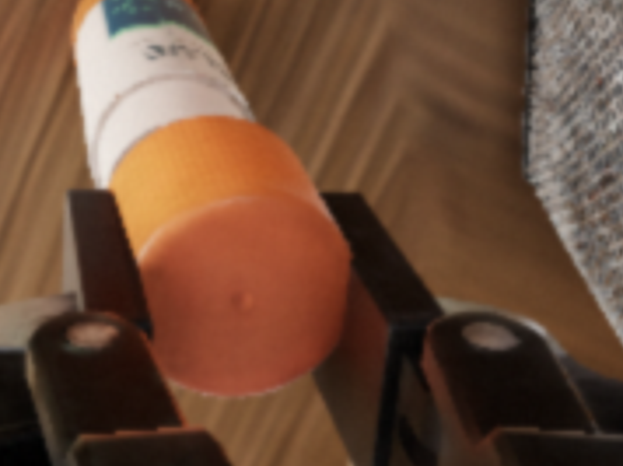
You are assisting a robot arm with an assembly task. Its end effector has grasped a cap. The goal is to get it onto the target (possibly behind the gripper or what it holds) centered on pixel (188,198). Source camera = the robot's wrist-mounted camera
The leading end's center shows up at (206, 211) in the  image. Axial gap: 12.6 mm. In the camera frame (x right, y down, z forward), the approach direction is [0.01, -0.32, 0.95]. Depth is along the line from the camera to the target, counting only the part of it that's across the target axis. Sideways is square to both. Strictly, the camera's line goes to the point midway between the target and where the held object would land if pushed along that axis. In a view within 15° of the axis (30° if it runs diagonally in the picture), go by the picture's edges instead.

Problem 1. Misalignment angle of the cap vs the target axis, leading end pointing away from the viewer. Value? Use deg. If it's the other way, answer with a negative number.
-4

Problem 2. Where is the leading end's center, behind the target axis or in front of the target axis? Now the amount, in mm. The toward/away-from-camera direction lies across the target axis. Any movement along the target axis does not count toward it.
In front, 2.4 mm

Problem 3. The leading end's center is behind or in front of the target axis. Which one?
In front
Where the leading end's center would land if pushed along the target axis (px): (194, 179)
